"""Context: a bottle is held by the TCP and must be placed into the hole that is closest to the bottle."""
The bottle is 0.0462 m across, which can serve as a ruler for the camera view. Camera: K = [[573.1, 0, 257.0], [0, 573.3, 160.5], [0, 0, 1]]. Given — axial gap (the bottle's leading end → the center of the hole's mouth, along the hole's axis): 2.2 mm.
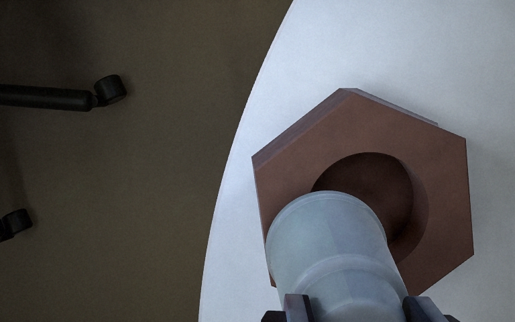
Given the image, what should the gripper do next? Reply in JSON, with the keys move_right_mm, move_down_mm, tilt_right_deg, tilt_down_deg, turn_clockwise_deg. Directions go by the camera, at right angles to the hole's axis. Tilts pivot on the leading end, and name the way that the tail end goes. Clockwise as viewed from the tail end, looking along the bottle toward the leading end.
{"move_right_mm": 16.7, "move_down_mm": -12.5, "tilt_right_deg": 2, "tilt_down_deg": -4, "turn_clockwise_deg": 0}
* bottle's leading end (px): (325, 247)
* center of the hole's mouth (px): (367, 213)
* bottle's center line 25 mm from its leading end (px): (334, 275)
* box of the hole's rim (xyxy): [305, 152, 428, 272]
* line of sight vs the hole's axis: 21°
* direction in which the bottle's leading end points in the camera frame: [-0.02, -0.24, 0.97]
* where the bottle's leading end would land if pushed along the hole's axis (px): (324, 245)
